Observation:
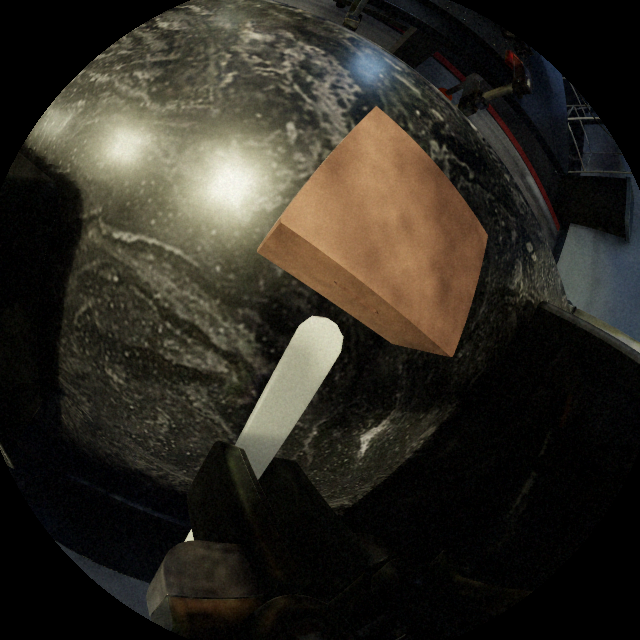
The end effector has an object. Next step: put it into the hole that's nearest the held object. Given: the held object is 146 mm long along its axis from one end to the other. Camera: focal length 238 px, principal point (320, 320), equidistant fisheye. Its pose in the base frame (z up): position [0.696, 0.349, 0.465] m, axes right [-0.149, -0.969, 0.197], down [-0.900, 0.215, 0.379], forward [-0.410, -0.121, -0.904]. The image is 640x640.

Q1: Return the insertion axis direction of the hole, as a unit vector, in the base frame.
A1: [0.65, -0.66, -0.36]

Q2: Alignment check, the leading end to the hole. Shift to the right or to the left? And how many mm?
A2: Right, 3.2 mm

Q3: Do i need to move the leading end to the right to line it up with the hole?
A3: Yes

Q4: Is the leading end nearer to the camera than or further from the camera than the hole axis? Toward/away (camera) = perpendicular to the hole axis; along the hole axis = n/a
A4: Further

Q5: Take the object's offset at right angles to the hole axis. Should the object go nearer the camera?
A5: Yes

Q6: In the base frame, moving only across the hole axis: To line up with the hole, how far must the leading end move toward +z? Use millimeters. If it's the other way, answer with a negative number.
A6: 6.2

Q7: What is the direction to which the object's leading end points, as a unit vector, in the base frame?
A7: [0.65, -0.67, -0.36]

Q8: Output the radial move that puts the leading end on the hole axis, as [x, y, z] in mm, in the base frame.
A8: [1.5, -1.9, 6.2]

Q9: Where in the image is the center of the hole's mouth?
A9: (358, 298)

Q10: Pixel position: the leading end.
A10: (330, 320)

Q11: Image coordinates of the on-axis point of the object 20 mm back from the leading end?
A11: (290, 393)

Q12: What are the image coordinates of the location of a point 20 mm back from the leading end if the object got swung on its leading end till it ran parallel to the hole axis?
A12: (291, 393)

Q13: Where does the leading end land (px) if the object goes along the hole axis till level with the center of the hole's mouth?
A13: (342, 298)
